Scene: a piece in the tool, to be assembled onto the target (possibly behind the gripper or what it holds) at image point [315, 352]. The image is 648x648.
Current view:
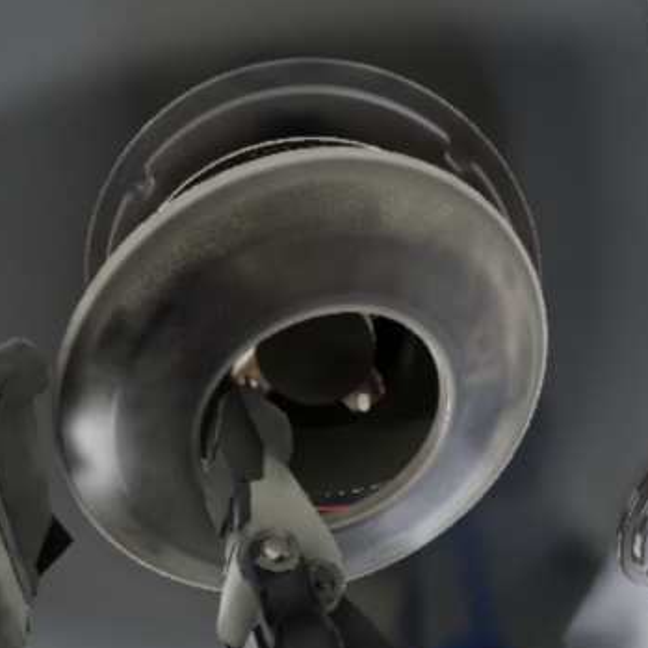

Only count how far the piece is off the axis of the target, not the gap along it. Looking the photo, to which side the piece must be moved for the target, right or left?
Left
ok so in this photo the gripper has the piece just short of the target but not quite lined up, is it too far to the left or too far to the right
too far to the right
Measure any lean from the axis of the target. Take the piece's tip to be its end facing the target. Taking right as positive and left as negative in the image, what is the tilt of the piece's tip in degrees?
-17°
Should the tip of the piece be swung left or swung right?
It should be swung right.
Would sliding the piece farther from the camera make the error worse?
No
